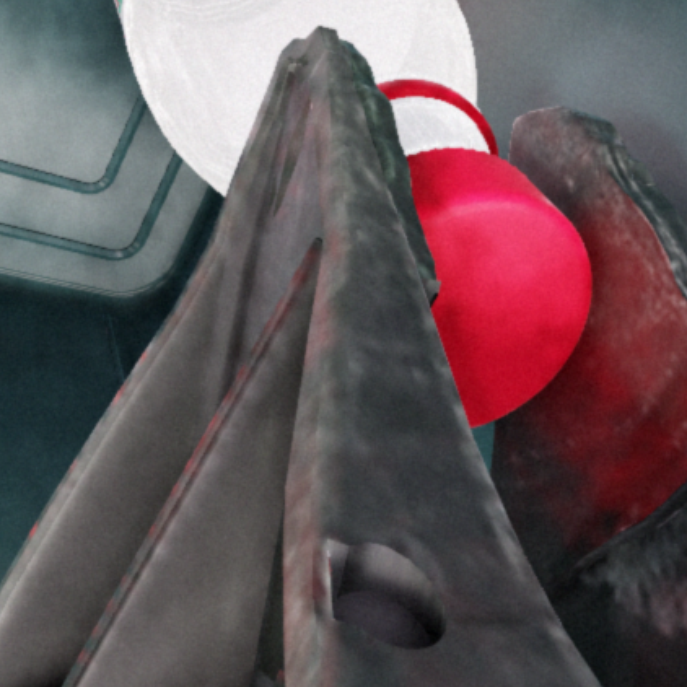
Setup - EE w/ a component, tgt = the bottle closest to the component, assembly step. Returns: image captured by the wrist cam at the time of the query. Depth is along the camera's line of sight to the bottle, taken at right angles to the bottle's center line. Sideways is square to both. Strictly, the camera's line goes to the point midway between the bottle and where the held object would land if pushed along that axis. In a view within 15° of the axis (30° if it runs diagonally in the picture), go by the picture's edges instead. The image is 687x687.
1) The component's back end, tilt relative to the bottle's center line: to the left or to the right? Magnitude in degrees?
right, 1 degree

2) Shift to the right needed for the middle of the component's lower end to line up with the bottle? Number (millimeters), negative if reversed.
3.0

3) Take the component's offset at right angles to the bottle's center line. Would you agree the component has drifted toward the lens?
Yes

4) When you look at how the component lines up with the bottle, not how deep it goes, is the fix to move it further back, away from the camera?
Yes
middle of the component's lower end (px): [433, 264]
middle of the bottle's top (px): [431, 223]
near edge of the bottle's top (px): [386, 160]
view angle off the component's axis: 36 degrees
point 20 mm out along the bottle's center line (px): [487, 297]
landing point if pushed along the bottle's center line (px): [395, 209]
